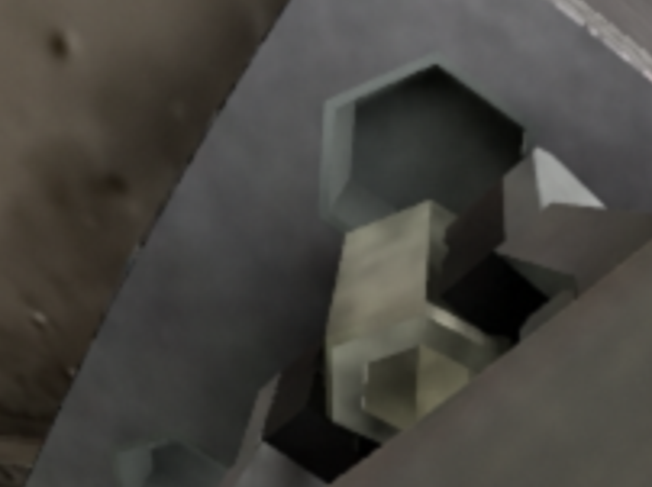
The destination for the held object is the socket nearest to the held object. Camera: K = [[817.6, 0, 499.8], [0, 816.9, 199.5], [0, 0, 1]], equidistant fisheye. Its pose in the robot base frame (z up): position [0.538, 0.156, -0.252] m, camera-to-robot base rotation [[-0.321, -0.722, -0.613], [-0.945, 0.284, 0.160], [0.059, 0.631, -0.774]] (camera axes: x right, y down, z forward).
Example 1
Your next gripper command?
Swing the held object's tail end 8° to the left and 6° toward the viewer, pivoting on its leading end. Shift the held object 0.0042 m to the left and 0.0132 m toward the viewer. Then guide it straight in.
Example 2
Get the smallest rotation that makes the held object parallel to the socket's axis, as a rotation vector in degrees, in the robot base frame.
[-2, 9, 1]
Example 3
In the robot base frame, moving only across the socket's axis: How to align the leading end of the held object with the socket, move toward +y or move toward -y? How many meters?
-y, 0.0047 m
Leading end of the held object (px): [423, 278]
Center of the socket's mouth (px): [424, 172]
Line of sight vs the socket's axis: 21°
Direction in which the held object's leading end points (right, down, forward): [-0.05, -0.49, 0.87]
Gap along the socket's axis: 0.0029 m
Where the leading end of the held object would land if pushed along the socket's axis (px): [426, 268]
